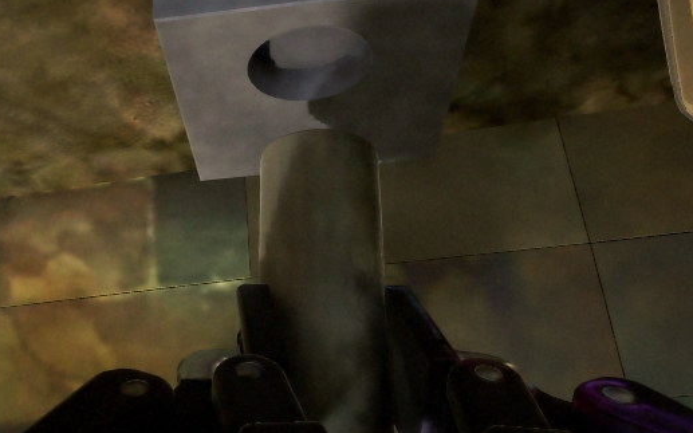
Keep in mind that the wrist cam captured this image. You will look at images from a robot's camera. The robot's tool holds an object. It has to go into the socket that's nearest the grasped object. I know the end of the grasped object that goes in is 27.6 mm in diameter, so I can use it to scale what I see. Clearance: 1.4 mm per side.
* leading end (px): [318, 157]
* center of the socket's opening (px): [309, 65]
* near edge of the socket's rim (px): [304, 26]
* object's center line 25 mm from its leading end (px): [320, 253]
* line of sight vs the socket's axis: 54 deg
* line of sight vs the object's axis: 60 deg
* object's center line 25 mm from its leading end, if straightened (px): [330, 253]
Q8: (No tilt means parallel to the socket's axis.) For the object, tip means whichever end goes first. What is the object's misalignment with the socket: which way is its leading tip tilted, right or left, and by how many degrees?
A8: Right, 5 degrees
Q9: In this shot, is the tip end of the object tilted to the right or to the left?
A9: It's tilted to the right.
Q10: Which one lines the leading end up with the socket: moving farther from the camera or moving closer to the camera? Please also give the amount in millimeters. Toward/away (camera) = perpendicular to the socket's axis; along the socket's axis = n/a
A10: 5.9 mm closer
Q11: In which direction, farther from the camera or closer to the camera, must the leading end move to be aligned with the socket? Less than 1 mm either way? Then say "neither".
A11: closer
